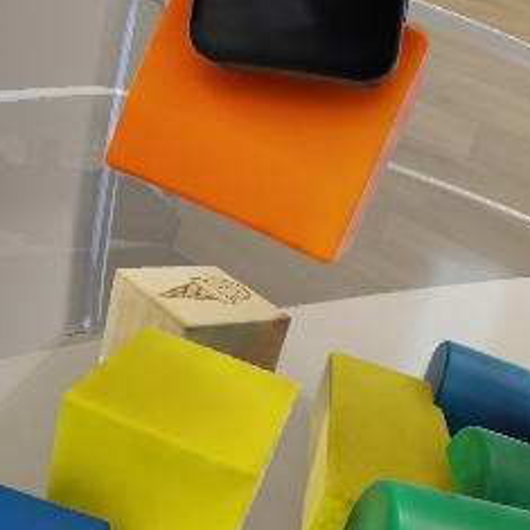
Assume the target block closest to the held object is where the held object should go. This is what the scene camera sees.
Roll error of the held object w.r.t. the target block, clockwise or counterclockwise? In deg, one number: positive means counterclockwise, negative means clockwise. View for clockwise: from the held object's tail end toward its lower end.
-1.0
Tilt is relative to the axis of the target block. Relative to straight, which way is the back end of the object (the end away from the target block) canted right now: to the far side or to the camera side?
Far side
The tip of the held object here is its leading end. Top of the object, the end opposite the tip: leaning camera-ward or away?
Away
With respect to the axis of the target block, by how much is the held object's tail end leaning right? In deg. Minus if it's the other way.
9.1
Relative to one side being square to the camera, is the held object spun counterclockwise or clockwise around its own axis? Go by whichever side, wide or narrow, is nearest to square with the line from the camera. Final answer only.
Clockwise
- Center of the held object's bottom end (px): (238, 212)
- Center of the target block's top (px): (193, 385)
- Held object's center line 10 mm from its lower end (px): (268, 146)
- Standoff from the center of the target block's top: 28 mm
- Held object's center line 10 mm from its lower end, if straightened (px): (257, 143)
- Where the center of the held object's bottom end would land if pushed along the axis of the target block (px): (193, 385)
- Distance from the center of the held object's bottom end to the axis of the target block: 0 mm
